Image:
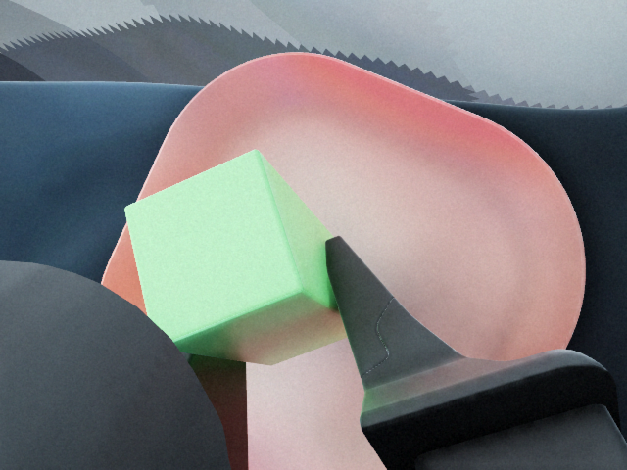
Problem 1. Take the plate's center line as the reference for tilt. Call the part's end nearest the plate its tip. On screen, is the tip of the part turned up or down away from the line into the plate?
down

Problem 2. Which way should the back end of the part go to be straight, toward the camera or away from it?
Away from the camera, by 4.0°.

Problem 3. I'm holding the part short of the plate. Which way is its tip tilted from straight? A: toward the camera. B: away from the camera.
B

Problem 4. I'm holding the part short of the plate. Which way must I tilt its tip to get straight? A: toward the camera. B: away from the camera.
A

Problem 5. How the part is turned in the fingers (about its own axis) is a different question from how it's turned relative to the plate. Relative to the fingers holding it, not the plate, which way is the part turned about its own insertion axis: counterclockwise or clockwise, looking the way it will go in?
Counterclockwise

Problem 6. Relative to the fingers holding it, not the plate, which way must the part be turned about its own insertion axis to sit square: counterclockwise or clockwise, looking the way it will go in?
Clockwise

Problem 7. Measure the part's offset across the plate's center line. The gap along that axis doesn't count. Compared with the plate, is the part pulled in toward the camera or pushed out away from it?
Pulled in
